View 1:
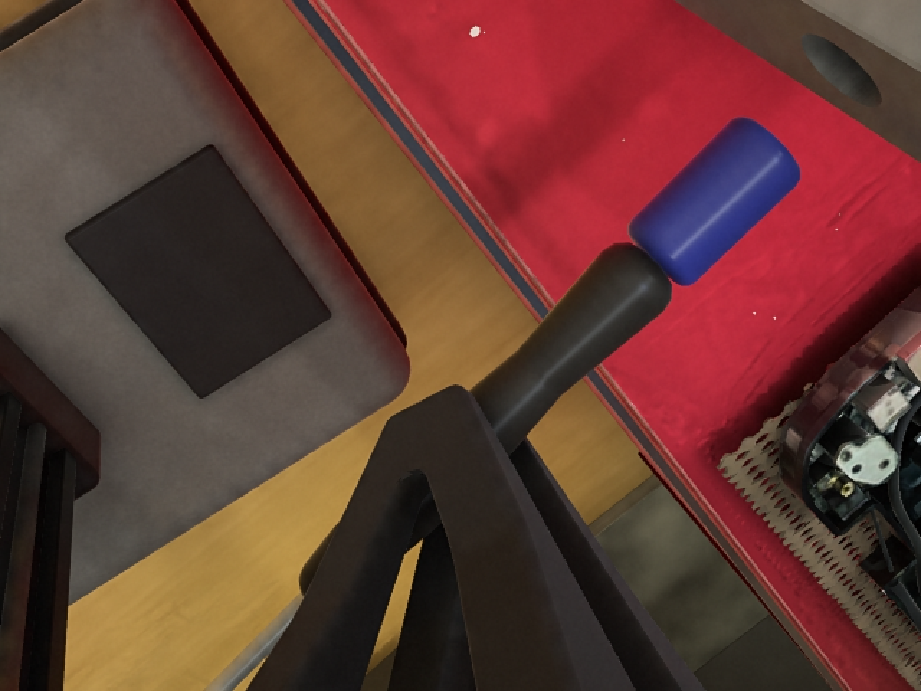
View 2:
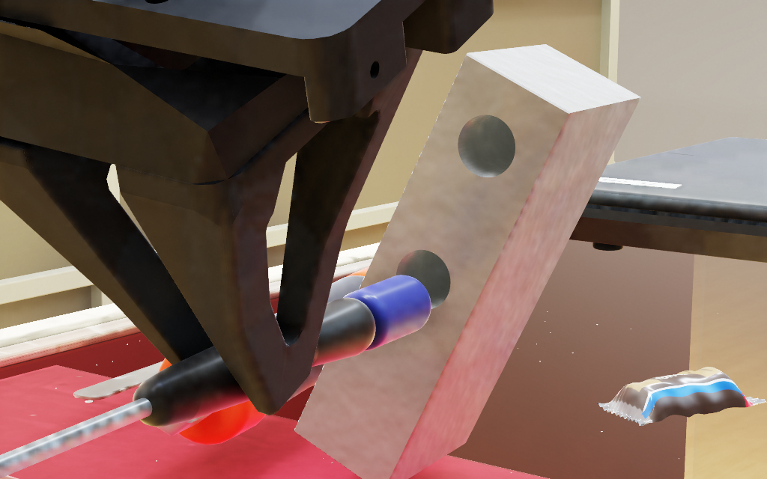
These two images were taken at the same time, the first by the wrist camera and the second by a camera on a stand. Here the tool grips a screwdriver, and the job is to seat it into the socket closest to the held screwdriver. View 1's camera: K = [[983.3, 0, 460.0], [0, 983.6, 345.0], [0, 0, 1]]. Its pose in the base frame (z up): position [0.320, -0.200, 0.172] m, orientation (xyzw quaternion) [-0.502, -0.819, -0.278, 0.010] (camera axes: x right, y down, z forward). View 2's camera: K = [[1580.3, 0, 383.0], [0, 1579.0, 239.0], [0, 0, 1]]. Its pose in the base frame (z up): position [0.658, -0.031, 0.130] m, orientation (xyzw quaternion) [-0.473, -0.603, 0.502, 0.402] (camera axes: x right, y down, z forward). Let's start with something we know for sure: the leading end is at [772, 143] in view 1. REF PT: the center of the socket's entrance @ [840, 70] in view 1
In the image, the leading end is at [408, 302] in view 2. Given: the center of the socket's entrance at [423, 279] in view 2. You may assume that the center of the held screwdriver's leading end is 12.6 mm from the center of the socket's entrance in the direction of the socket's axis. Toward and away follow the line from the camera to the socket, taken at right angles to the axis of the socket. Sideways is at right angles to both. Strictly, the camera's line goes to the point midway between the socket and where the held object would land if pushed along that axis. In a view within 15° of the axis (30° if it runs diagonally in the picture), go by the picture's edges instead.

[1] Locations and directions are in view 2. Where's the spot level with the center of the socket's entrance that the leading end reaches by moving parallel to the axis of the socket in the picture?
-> [432, 292]
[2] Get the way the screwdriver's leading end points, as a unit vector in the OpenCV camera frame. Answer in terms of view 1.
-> [0.69, -0.71, -0.14]
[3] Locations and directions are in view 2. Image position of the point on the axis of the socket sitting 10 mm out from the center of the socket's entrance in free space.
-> [403, 287]
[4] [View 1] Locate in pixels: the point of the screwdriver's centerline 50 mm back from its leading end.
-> [529, 385]
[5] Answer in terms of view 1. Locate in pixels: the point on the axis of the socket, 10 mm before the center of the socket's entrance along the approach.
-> [788, 124]
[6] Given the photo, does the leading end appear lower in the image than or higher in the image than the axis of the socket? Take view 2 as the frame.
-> lower
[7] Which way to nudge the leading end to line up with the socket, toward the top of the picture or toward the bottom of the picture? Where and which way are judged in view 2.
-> up
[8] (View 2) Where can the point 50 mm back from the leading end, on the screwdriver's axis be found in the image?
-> [293, 348]
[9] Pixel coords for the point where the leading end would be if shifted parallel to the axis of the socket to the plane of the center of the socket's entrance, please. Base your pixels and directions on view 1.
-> [835, 78]
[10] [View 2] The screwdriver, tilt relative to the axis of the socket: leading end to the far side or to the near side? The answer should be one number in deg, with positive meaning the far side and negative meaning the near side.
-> -1
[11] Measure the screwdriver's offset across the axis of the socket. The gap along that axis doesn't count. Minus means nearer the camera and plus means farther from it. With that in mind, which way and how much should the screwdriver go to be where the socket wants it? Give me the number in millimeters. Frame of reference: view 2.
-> +0.9 mm
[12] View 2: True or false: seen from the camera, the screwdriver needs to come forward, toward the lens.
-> False
